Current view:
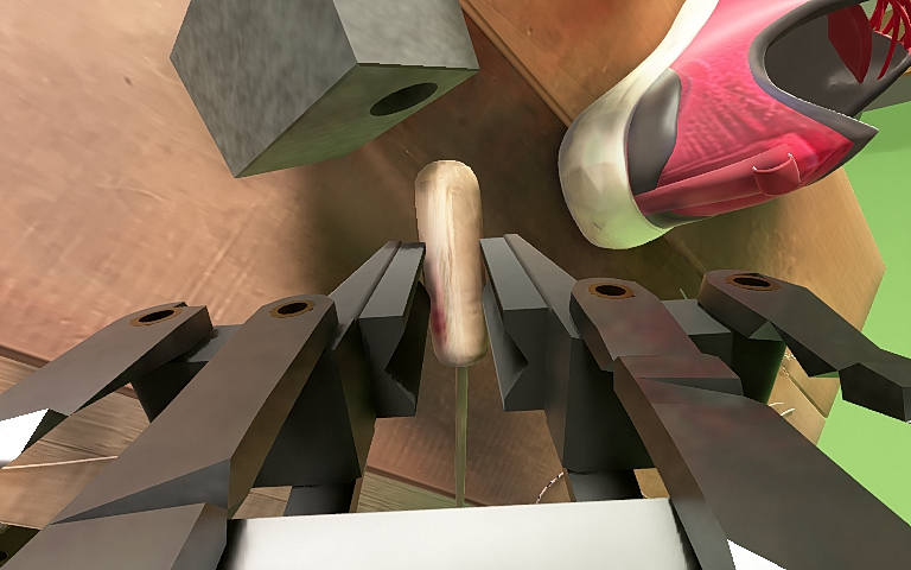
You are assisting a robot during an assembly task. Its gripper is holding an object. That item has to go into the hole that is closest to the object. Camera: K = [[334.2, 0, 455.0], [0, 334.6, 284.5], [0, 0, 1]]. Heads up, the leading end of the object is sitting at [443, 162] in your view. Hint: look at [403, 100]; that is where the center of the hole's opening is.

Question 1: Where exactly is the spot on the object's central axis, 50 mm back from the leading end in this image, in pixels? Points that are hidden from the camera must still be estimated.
[457, 310]

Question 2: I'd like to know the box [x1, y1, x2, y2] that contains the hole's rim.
[369, 82, 437, 116]

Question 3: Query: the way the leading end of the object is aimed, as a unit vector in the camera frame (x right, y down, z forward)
[-0.09, -0.97, -0.21]

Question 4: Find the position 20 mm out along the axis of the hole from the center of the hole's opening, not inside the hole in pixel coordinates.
[426, 160]

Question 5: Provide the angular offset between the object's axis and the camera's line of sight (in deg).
82 deg

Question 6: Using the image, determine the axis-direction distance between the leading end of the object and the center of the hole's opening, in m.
0.0232 m

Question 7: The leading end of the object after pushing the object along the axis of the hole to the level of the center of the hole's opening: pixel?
[415, 85]

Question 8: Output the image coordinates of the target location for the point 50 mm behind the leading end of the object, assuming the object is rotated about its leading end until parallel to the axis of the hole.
[493, 299]

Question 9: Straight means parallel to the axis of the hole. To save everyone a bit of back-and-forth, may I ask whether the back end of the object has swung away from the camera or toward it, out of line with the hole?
Toward

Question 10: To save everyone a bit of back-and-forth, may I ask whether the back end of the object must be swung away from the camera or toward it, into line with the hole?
Away

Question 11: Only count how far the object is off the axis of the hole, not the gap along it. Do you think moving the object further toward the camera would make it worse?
Yes

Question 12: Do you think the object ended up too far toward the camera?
Yes

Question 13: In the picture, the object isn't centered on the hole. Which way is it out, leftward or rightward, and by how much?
Rightward, 5.2 mm

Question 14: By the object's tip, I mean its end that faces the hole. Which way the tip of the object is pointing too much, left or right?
It points too much to the right.

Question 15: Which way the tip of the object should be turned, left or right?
It should be turned to the left.
